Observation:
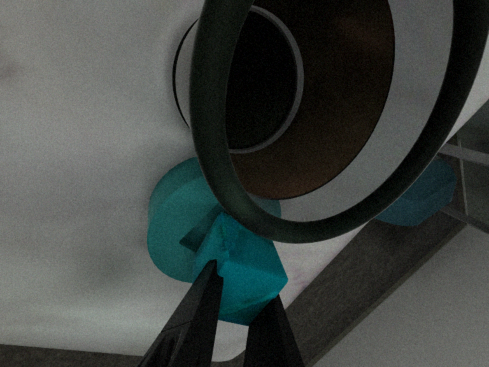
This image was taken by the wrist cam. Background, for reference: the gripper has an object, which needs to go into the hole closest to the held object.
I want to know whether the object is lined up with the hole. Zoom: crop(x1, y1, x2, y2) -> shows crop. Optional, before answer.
crop(140, 160, 300, 320)
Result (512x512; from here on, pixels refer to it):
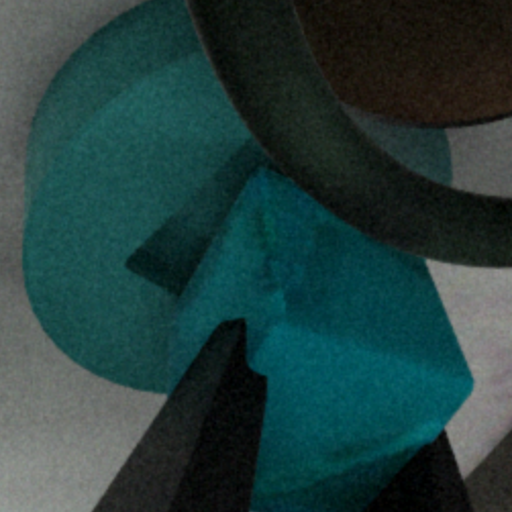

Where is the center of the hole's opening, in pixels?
(261, 238)

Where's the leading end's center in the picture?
(290, 270)

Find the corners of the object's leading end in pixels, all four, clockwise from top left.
(256, 161), (416, 231), (320, 363), (161, 312)

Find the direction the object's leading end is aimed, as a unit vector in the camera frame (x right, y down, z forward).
[-0.20, -0.39, 0.90]

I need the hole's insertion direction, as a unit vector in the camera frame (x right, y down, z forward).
[-0.36, -0.44, 0.82]

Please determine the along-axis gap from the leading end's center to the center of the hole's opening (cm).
0.9 cm

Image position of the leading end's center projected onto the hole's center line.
(273, 266)

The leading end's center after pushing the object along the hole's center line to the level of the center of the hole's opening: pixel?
(278, 243)

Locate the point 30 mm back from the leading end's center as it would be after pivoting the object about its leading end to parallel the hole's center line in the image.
(344, 388)

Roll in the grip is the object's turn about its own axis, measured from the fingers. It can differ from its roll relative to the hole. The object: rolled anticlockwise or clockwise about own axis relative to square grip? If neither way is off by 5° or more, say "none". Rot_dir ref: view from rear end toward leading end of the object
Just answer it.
Anticlockwise

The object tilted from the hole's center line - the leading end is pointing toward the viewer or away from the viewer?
Away

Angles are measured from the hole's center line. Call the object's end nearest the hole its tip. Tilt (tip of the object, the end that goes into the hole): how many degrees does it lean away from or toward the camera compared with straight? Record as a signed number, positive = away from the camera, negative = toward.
7°

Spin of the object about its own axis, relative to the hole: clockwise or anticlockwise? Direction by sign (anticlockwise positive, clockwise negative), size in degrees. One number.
+18

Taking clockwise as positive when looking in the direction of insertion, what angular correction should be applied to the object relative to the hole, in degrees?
18°

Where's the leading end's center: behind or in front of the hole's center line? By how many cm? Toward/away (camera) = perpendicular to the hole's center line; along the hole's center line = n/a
Behind, 0.3 cm
